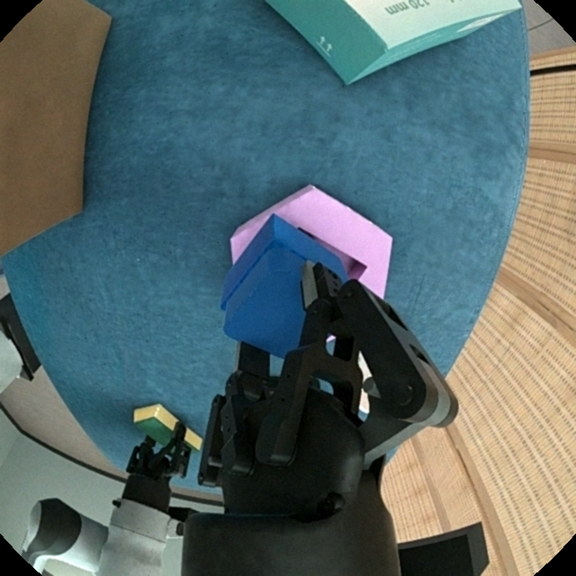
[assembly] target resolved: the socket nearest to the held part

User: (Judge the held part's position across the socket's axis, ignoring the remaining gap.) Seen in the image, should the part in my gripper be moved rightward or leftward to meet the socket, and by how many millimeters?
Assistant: Rightward, 23 mm

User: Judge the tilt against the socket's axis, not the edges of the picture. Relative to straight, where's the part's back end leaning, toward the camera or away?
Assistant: It's leaning away from the camera.

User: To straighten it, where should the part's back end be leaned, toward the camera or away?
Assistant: It should be leaned toward the camera.

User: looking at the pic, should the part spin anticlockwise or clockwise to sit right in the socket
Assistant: anticlockwise

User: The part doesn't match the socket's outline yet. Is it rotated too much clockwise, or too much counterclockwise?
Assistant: It's rotated too much clockwise.

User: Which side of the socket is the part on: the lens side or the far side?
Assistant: the lens side

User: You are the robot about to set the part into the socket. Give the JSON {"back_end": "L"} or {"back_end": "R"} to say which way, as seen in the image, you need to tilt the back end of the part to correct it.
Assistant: {"back_end": "L"}
